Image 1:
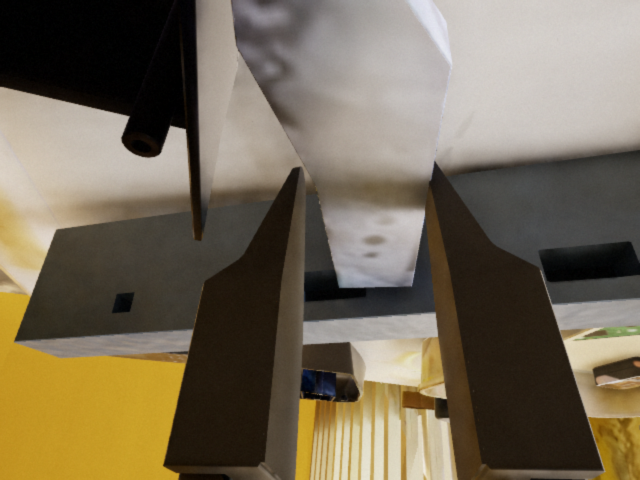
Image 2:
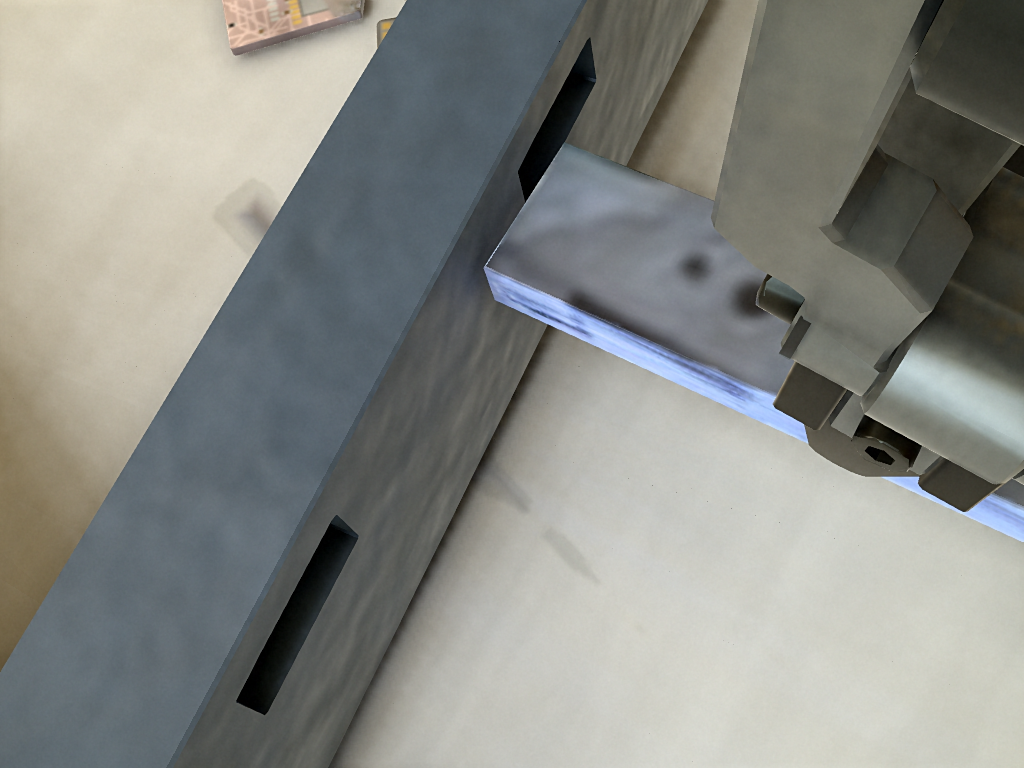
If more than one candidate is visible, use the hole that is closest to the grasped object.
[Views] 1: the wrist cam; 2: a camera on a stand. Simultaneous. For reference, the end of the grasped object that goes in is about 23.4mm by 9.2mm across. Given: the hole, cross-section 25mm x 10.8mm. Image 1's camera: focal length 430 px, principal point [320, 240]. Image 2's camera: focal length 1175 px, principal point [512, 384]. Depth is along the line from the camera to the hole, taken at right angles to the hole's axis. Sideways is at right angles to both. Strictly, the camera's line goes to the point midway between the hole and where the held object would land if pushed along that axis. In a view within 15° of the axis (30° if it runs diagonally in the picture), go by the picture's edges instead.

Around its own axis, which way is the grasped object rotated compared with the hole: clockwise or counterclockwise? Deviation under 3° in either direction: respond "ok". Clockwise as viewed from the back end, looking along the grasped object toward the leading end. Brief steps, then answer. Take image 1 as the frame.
Across its leading end, its midline runs from [338, 275] to [411, 273]
Matched to the hole, that would run from [338, 276] to [410, 272]
So it's rolled about 2° clockwise
=> ok
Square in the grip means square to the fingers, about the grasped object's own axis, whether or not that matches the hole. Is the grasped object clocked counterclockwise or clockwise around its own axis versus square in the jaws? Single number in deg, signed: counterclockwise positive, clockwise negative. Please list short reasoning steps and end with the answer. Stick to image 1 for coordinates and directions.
Across its leading end, its midline runs from [338, 275] to [411, 273]
Square in the fingers, that would run from [338, 276] to [410, 273]
So it's rolled about 1° clockwise
=> -1
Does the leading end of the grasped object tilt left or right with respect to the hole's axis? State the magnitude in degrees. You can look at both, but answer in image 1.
left, 4°
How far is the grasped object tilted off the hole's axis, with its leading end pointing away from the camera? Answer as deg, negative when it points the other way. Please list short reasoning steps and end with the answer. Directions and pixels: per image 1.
If it were straight, the grasped object would be seen about 26° from end-on
It's seen about 21° from end-on
Its back end leans 26 - 21 = 5° towards the camera, so its leading end points away from the camera
=> 5
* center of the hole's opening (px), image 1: [327, 284]
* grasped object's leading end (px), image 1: [374, 274]
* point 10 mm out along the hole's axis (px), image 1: [320, 272]
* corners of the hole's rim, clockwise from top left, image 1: [292, 273], [364, 266], [366, 297], [291, 303]
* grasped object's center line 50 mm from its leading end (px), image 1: [364, 190]
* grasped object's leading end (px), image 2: [528, 219]
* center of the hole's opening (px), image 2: [559, 123]
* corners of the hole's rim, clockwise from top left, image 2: [590, 32], [596, 81], [527, 213], [517, 170]
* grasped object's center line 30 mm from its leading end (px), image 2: [722, 296]
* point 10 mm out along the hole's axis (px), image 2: [623, 142]
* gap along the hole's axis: 2.2 mm
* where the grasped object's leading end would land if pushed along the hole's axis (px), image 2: [514, 214]
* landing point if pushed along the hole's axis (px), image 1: [375, 277]
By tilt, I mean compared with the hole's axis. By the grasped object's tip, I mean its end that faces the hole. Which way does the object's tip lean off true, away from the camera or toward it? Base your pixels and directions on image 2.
Away
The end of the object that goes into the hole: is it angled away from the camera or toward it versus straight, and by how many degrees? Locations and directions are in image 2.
Away from the camera, 6°
